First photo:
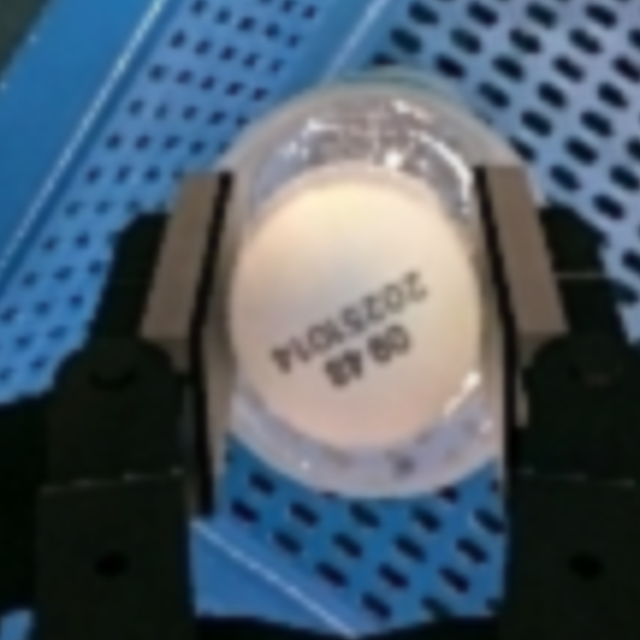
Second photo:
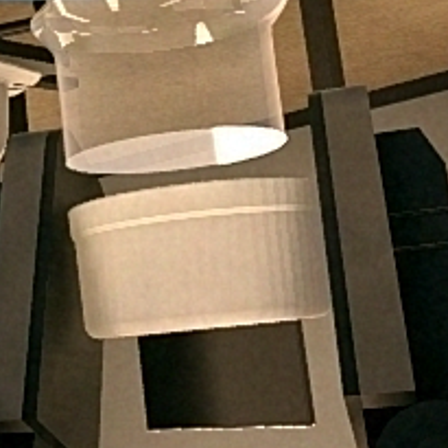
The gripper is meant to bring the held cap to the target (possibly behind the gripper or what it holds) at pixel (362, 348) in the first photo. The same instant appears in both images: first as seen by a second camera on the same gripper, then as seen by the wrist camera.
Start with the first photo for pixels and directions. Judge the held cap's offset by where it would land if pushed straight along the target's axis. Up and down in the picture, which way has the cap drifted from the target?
Up
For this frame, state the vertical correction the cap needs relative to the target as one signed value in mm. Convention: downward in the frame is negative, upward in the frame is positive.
-7.9 mm
